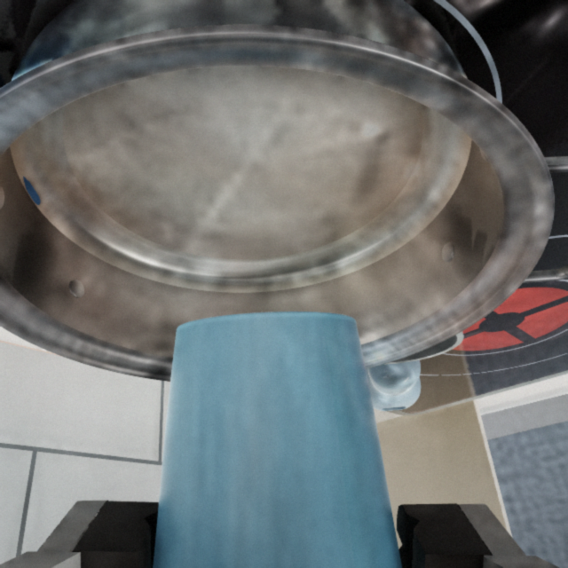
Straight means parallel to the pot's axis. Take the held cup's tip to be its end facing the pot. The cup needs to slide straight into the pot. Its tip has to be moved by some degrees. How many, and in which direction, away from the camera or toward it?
18 degrees, away from the camera.

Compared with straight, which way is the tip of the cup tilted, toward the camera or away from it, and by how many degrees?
Toward the camera, 18°

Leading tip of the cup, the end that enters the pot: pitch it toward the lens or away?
Away

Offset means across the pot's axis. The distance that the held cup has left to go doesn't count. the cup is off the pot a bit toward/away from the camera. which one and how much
away, 4 mm

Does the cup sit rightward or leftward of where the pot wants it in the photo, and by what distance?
Rightward, 4 mm

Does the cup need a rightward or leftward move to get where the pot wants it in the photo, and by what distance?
Leftward, 4 mm

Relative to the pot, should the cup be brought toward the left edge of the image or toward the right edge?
It should be brought toward the left edge.
